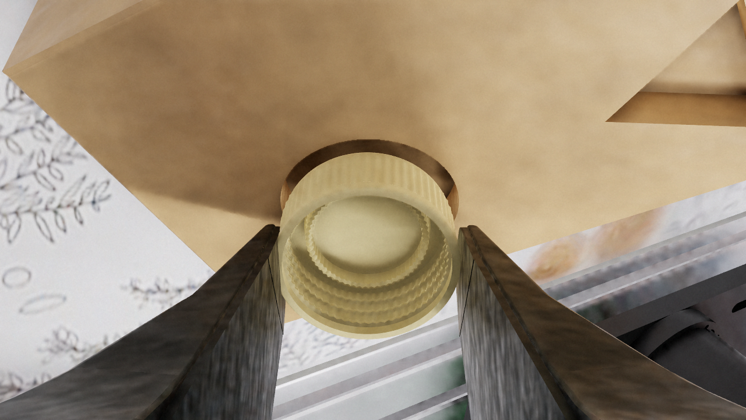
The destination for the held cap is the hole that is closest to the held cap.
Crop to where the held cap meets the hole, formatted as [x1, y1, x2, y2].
[220, 0, 560, 340]
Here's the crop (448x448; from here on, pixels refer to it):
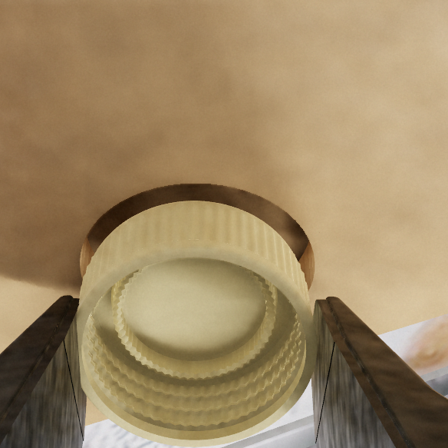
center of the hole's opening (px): (197, 270)
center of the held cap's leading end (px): (194, 294)
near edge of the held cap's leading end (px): (196, 196)
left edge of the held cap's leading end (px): (84, 292)
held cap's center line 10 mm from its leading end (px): (194, 337)
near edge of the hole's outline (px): (199, 183)
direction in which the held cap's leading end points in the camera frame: [0.00, -0.53, 0.85]
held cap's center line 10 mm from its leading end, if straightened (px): (193, 352)
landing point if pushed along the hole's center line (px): (194, 269)

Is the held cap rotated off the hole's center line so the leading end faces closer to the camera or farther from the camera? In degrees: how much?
farther, 15 deg

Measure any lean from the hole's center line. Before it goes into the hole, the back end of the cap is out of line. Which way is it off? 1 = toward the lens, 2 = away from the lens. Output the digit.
1

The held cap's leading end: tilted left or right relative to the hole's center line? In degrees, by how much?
left, 1 deg
